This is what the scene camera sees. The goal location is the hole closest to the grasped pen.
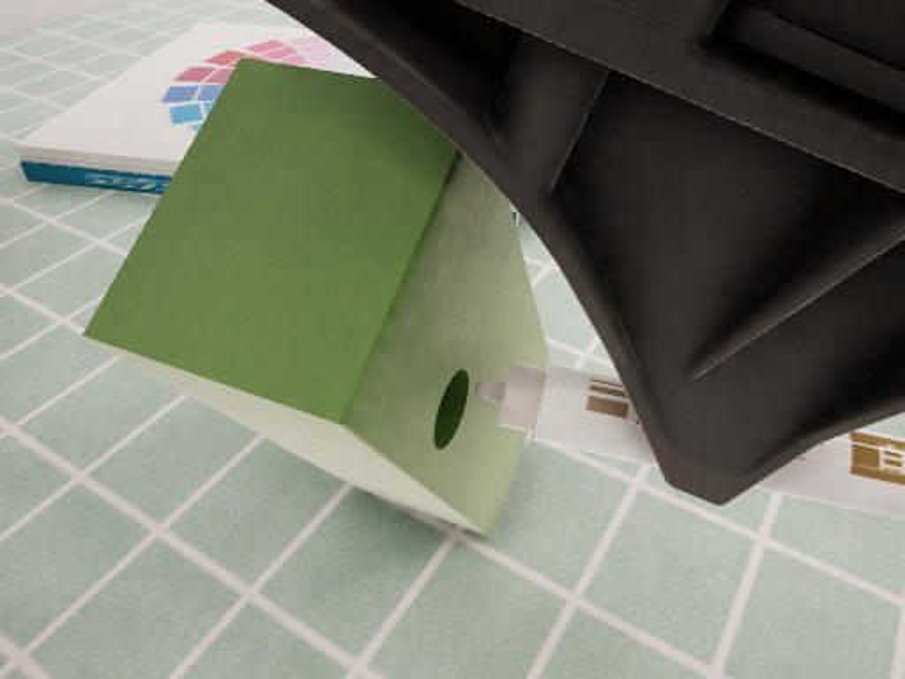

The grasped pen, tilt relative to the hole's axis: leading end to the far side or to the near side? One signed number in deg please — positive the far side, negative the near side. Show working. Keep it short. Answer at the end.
If it were straight, the grasped pen would be seen about 74° from end-on
It's seen about 87° from end-on
Its tail end leans 87 - 74 = 13° to the far side, so its leading end points to the near side
Answer: -13
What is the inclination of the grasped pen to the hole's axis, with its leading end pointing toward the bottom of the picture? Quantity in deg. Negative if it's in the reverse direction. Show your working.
Leading end at [475, 386]
50 mm back along its center line: [726, 440]
If it were straight, that would be at [733, 464]
The difference has a component of 23.3 px toward the top of the picture
At about 5.37 px/mm, that's 23.3 / 5.37 = 4.3 mm
Its tail end leans asin(4.3 / 50) = 5° that way, so its leading end points toward the bottom of the picture
Answer: 5
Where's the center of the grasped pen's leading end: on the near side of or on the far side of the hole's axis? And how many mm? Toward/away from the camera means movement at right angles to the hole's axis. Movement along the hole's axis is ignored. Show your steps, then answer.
Leading end at [475, 386], hole at [452, 409]
Gap along the axis ≈ 2.7 mm
Pushed straight in, it lands at [463, 383]
Its miss has a component of 2.9 px to the far side
Scale that way ≈ 1.48 px/mm
Offset = 2.9 / 1.48 = 2.0 mm
Answer: 2.0 mm to the far side
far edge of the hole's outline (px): [463, 412]
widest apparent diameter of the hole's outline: 84 px
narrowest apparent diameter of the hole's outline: 25 px
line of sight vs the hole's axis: 73°
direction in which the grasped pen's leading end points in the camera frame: [-0.97, -0.20, 0.11]
